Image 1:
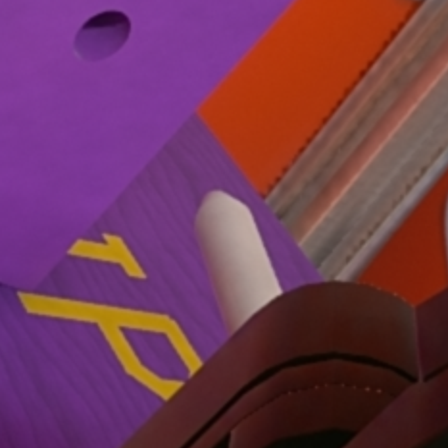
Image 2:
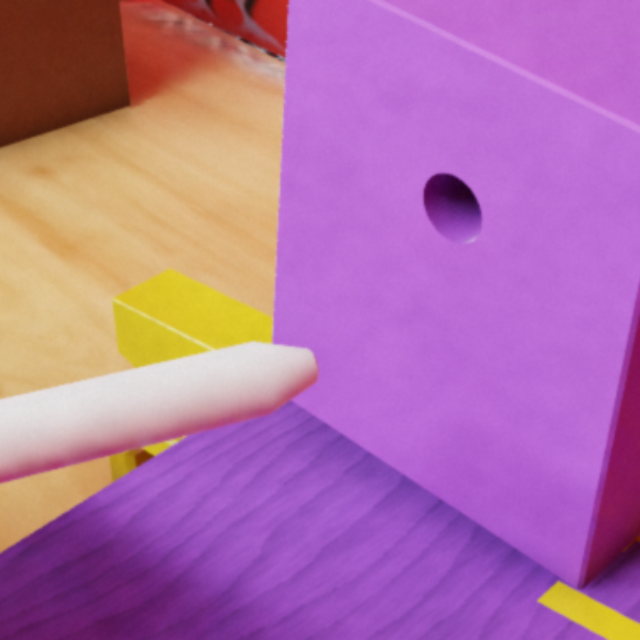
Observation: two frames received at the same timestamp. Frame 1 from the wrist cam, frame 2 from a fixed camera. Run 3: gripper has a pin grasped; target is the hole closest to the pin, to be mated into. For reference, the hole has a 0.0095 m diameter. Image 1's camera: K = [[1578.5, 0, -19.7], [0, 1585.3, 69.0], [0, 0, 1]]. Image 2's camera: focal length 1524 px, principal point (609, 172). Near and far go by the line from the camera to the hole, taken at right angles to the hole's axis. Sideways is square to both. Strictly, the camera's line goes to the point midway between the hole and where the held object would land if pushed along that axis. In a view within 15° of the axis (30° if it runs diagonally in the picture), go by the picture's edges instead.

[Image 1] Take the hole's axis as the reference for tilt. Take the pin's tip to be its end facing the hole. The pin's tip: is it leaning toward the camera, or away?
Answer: away
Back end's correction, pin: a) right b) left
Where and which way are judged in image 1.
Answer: a
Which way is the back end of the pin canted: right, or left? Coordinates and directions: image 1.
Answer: It's canted left.
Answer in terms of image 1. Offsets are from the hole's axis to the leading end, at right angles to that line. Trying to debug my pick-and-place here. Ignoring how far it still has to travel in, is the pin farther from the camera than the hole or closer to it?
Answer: Farther
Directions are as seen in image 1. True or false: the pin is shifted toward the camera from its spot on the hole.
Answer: False
